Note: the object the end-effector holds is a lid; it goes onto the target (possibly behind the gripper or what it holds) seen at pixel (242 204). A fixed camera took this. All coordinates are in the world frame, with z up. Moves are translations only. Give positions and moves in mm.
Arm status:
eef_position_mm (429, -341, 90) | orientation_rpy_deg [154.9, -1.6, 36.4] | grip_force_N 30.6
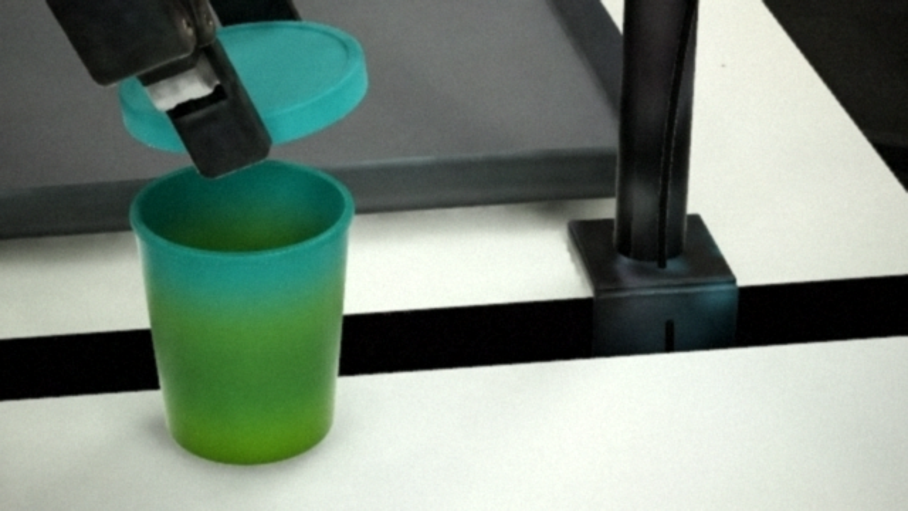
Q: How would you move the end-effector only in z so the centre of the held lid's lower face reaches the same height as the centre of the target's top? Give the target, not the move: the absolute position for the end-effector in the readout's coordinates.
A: (429, -341, 58)
